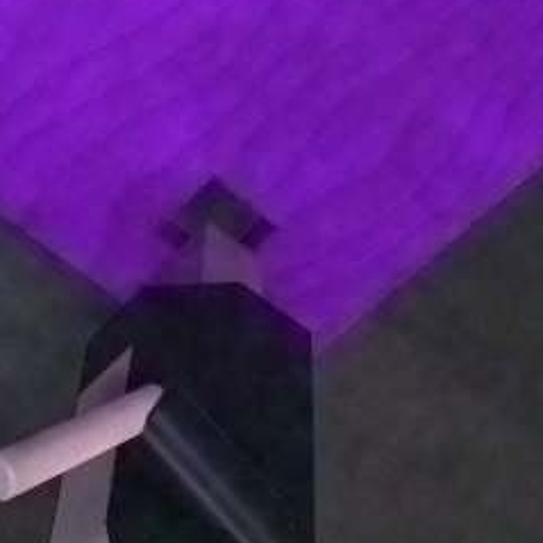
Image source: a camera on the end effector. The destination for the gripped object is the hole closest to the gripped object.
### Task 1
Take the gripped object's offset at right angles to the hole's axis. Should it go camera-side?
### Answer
Yes.
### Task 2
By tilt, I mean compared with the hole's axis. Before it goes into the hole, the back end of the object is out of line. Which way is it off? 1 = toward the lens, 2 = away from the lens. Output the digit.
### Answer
2
